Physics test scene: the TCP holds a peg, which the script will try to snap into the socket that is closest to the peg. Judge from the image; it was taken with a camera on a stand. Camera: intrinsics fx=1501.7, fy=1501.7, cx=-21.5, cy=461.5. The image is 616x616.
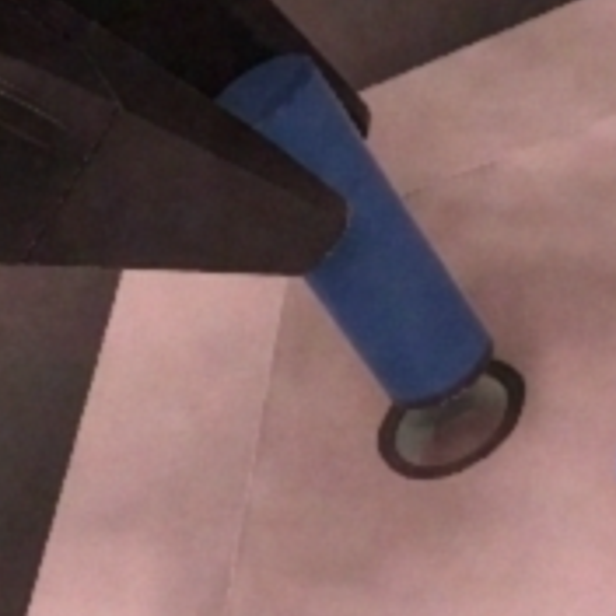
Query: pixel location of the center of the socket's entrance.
[448, 418]
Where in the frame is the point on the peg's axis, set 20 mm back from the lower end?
[370, 265]
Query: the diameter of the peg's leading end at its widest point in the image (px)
121
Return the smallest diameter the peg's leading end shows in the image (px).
68
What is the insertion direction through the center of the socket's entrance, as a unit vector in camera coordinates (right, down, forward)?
[0.61, 0.60, 0.52]
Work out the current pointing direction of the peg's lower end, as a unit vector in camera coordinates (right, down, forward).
[0.60, 0.65, 0.46]
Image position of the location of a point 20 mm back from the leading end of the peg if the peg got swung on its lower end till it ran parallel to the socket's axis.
[371, 272]
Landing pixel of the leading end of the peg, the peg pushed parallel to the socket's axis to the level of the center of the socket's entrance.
[469, 408]
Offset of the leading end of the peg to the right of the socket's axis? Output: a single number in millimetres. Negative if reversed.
3.0
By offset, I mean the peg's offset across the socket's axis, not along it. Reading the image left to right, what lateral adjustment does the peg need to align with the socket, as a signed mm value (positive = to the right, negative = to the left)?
-3.0 mm
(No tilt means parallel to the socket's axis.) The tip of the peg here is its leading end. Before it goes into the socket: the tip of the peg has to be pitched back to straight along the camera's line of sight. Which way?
Away from the lens
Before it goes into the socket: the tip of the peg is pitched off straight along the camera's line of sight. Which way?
Toward the lens
